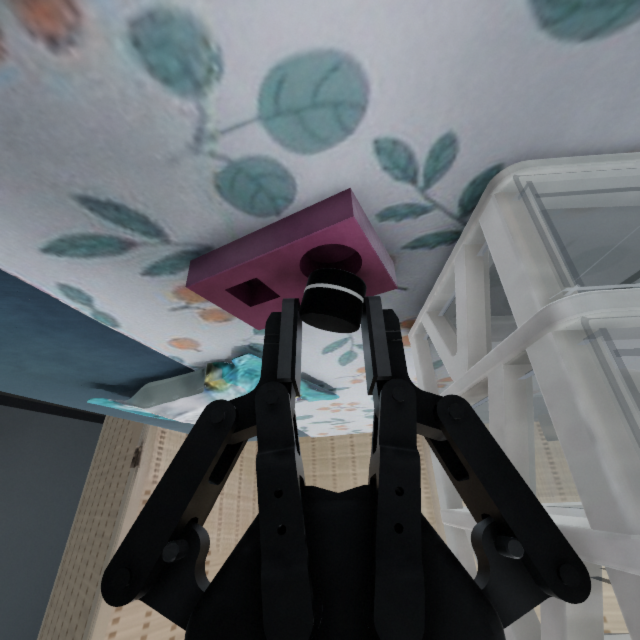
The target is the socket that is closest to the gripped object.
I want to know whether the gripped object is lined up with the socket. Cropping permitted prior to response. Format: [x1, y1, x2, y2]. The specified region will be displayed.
[260, 240, 390, 370]
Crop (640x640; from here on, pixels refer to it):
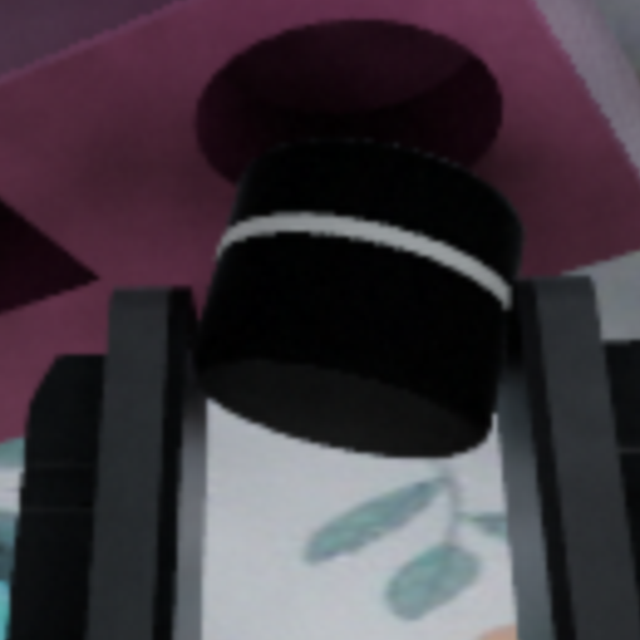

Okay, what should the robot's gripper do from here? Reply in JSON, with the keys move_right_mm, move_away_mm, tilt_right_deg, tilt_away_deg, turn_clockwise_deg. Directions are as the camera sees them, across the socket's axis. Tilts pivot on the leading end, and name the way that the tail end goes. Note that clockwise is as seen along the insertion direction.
{"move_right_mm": -2.9, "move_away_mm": -2.2, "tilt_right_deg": 16, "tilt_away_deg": -10, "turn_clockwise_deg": 0}

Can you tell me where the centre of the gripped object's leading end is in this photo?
[384, 199]

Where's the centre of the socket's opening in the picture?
[348, 123]

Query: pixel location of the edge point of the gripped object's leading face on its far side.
[393, 256]

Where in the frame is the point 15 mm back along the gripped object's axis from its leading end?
[350, 349]

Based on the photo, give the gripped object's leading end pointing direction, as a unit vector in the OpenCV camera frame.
[0.22, -0.93, 0.28]

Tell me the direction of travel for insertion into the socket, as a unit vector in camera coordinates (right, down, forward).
[-0.04, -0.88, 0.47]

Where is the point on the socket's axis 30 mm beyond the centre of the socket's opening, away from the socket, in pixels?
[366, 406]

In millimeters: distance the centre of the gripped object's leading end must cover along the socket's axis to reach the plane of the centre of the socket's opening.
7.4 mm

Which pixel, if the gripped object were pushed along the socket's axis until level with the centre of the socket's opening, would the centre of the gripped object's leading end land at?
[379, 135]
